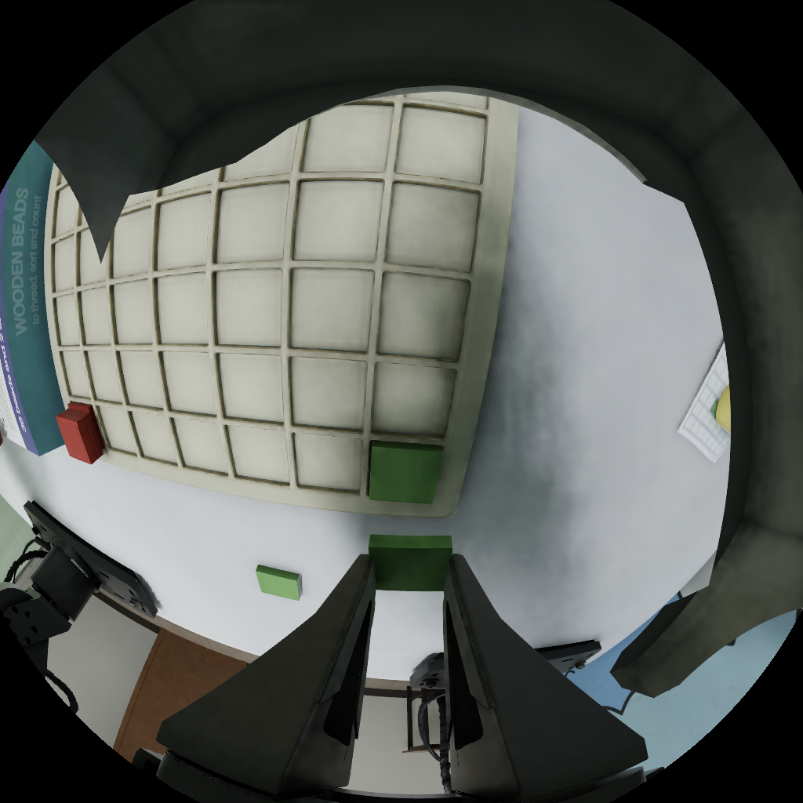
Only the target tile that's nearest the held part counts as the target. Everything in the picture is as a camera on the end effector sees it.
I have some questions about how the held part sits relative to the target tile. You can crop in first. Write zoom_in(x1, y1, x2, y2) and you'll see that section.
zoom_in(310, 430, 500, 620)
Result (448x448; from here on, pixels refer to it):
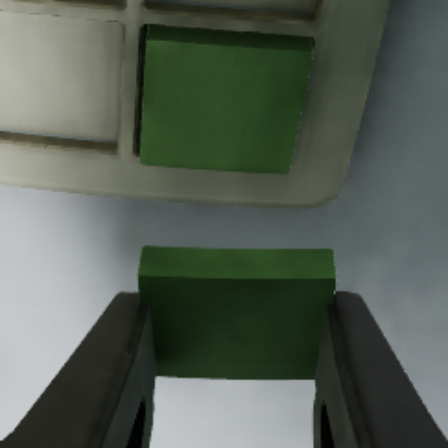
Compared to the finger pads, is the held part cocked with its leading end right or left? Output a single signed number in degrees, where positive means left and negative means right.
0
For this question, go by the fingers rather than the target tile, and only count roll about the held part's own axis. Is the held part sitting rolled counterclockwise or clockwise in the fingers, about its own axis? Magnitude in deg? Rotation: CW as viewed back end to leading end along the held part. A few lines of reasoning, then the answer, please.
Across its leading end, its midline runs from [148, 301] to [326, 304]
Square in the fingers, that would run from [148, 300] to [326, 305]
So it's rolled about 1° counterclockwise
Answer: counterclockwise, 1°
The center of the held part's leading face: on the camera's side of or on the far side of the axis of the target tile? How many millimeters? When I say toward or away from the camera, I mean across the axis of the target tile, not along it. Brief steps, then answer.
Leading end at [237, 304], target tile at [222, 112]
Gap along the axis ≈ 26.6 mm
Pushed straight on, it lands at [232, 180]
Its miss has a component of 67.5 px away from the camera
Scale that way ≈ 4.63 px/mm
Offset = 67.5 / 4.63 = 14.6 mm
Answer: far side, 14.6 mm
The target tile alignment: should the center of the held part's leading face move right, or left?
left
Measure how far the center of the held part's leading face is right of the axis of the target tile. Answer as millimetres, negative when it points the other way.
1.3
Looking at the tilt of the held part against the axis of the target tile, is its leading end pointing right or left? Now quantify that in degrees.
right, 3°
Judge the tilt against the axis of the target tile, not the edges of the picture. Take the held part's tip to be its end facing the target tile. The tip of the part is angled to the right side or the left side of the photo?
It is angled to the right side.
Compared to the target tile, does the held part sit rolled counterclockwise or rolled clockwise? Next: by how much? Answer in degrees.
counterclockwise, 6°
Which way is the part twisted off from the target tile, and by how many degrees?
Counterclockwise, 6°
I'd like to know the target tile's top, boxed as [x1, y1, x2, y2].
[138, 38, 315, 176]
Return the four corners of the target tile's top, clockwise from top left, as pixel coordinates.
[145, 38], [315, 51], [289, 176], [138, 166]
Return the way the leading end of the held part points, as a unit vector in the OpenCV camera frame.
[0.05, -0.40, 0.91]
